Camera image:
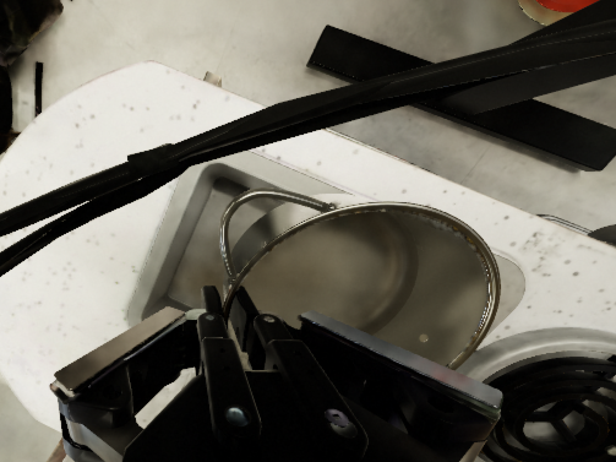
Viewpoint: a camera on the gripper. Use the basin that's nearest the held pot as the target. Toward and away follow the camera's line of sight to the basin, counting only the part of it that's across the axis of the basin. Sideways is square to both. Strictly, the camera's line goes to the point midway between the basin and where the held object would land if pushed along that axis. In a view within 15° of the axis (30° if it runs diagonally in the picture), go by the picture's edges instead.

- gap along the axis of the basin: 21.8 mm
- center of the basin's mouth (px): [293, 309]

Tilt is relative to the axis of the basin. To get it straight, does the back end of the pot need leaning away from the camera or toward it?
Toward the camera

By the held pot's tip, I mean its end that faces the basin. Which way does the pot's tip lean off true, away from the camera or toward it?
Toward
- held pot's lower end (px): [307, 276]
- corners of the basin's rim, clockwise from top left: [208, 157], [509, 285], [363, 435], [137, 326]
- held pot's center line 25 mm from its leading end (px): [320, 294]
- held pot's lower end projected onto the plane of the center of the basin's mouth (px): [300, 267]

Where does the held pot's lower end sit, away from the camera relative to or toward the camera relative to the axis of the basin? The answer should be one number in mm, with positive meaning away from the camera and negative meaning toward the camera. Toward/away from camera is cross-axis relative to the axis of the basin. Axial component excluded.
-29.0
